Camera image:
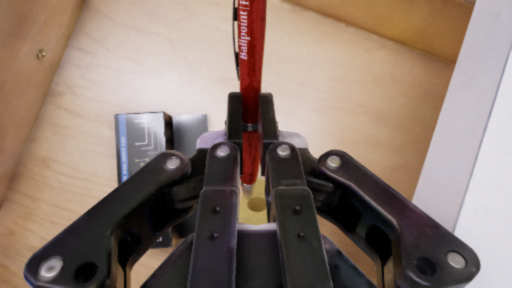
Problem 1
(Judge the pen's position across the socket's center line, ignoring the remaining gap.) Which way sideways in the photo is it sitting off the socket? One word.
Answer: left
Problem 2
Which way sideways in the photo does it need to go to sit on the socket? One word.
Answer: right
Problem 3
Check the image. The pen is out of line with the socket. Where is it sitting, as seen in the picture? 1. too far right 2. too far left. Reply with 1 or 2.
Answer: 2
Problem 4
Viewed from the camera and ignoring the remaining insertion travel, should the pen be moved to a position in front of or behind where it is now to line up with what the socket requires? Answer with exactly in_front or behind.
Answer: behind
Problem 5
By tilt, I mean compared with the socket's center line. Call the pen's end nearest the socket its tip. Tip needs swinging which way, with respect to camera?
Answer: Toward the camera.
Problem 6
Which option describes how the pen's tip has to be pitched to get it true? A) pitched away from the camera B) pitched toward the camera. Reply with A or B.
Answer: B
